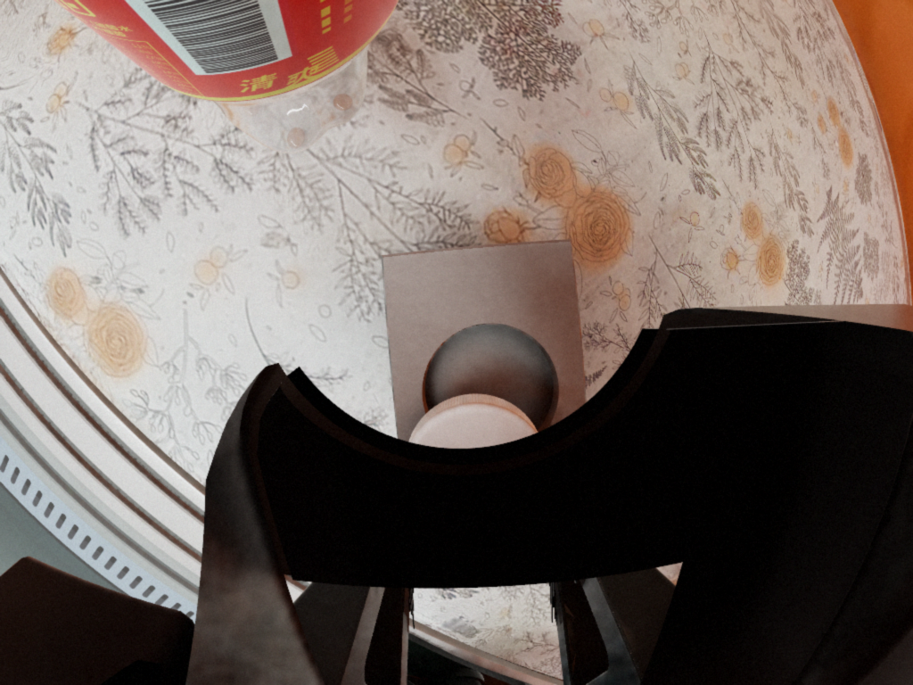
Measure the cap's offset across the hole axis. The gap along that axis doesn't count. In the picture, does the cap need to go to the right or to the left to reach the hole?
It needs to go to the right.
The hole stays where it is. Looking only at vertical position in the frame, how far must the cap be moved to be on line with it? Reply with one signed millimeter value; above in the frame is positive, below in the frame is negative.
+19 mm
